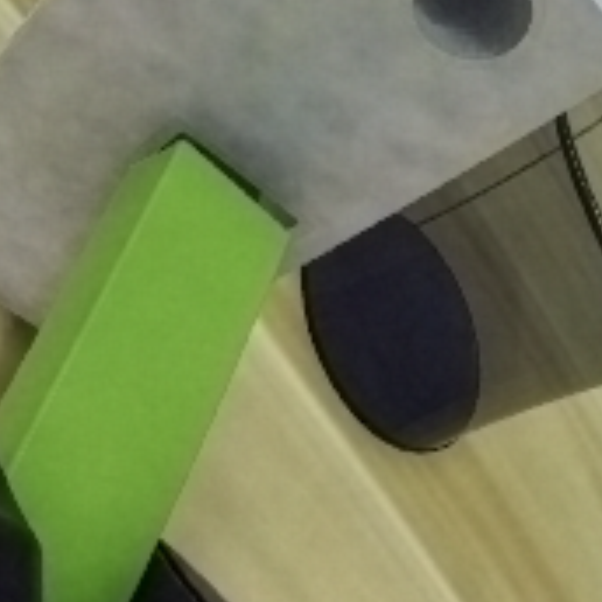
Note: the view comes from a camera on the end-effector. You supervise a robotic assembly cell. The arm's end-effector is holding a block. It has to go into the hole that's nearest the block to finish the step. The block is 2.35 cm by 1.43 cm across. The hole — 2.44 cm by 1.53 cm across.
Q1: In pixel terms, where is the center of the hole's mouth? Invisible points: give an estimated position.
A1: (213, 198)
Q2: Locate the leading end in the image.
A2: (211, 198)
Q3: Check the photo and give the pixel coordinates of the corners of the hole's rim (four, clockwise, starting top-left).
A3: (128, 176), (182, 130), (300, 222), (240, 258)
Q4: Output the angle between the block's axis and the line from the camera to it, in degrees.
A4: 57.0°
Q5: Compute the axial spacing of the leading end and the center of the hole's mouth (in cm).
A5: 0.45 cm
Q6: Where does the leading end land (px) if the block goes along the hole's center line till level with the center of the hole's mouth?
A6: (218, 178)
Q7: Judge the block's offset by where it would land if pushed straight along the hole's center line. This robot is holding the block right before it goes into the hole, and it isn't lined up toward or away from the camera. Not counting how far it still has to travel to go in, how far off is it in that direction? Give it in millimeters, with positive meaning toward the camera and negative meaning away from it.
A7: +4.7 mm
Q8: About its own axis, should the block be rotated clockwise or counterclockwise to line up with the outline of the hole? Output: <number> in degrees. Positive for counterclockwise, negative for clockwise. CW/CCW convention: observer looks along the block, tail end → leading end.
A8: +5.6
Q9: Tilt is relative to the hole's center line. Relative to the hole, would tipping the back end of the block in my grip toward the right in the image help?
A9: Yes
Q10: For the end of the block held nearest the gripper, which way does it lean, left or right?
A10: left
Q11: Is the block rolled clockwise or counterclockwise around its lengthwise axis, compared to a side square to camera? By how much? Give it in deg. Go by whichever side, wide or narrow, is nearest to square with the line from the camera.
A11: clockwise, 26.7°
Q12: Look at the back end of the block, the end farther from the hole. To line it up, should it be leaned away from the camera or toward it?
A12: Toward it
